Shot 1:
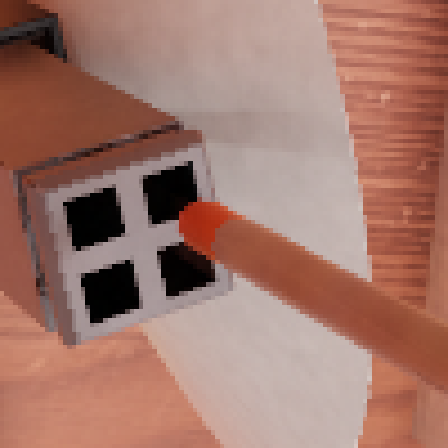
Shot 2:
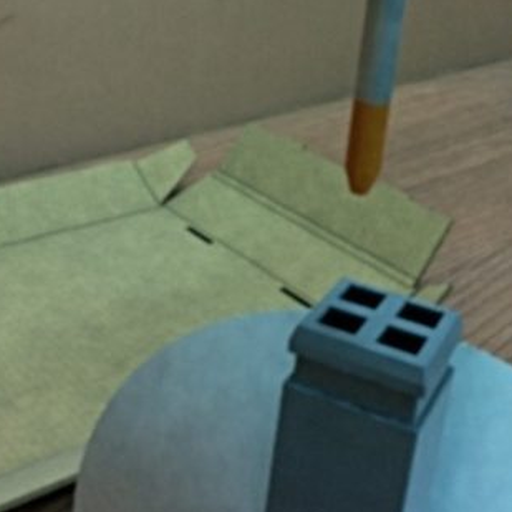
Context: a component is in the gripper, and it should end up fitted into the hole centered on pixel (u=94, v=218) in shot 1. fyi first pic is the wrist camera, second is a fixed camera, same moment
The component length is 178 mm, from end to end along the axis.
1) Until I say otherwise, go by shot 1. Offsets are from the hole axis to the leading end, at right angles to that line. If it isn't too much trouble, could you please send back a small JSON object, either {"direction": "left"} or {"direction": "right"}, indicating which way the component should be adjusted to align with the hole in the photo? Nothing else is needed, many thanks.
{"direction": "left"}
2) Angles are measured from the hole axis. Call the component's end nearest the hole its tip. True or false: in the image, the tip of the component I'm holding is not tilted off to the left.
False
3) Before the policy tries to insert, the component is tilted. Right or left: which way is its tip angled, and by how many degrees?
Left, 2 degrees
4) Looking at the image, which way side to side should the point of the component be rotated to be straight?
Right
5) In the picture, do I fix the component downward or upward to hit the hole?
Fix it downward in the picture.
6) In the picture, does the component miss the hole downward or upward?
It misses upward in the picture.
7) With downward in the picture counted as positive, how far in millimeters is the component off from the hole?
-3.1 mm
